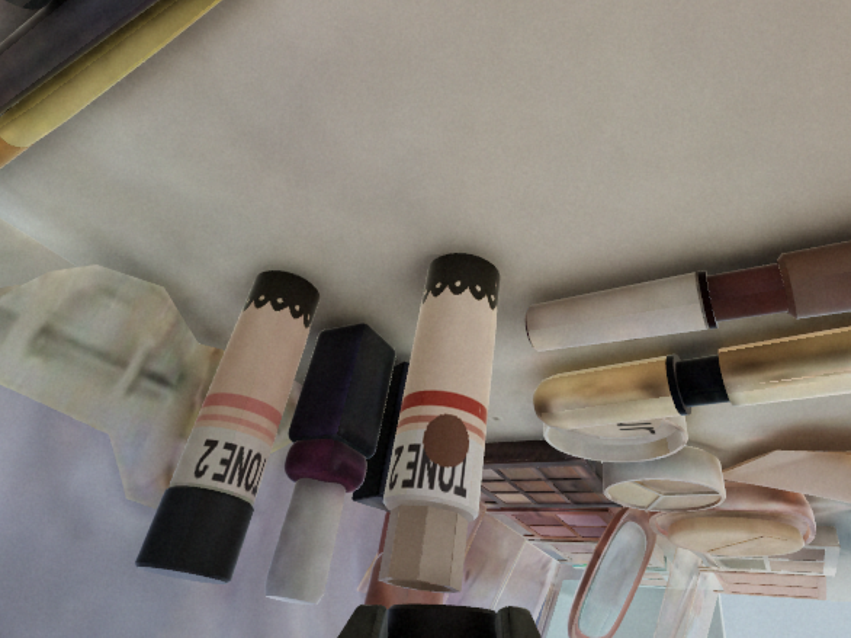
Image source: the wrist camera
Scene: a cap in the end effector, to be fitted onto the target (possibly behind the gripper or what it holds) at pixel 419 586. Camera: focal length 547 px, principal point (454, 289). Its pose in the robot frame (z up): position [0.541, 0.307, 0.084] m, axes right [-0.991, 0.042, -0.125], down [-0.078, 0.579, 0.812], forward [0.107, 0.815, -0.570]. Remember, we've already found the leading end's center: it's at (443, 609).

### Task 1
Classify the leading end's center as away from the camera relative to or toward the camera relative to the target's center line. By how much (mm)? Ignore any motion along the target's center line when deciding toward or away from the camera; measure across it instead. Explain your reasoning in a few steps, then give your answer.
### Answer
Leading end at (443, 609), target at (419, 586)
Gap along the axis ≈ 3.2 mm
Pushed straight on, it lands at (445, 588)
Its miss has a component of 1.3 px toward the camera
Scale that way ≈ 0.68 px/mm
Offset = 1.3 / 0.68 = 1.9 mm
=> 1.9 mm toward
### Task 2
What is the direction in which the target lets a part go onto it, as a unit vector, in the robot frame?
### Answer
[0.00, 0.00, -1.00]
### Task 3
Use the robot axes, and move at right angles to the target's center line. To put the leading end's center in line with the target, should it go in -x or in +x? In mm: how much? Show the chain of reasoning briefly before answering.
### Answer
Move right ≈ -4.8 mm, along [-1.00, 0.09, 0.00]
Move away from the camera ≈ 1.9 mm, along [0.09, 1.00, 0.00]
x: -4.8 × -1.0 + 1.9 × 0.09 = 5.0 mm
=> 5.0 mm +x
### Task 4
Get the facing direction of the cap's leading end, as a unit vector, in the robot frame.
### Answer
[0.08, -0.02, -1.00]
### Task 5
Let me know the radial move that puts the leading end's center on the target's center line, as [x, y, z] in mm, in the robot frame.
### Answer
[5.0, 1.4, 0.0]
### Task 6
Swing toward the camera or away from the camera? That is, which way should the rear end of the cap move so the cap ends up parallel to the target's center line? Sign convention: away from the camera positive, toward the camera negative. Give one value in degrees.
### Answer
-1
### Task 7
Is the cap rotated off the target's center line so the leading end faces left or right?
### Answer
Left
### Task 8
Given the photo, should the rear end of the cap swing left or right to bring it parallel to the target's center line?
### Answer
Left
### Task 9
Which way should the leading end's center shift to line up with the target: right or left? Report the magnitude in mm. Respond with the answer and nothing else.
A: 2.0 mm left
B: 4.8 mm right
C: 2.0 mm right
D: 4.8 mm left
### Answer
D
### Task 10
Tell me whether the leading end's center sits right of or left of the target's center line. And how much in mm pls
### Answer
4.8 mm right
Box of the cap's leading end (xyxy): [387, 603, 498, 613]
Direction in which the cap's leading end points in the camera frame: [0.04, -0.83, 0.56]
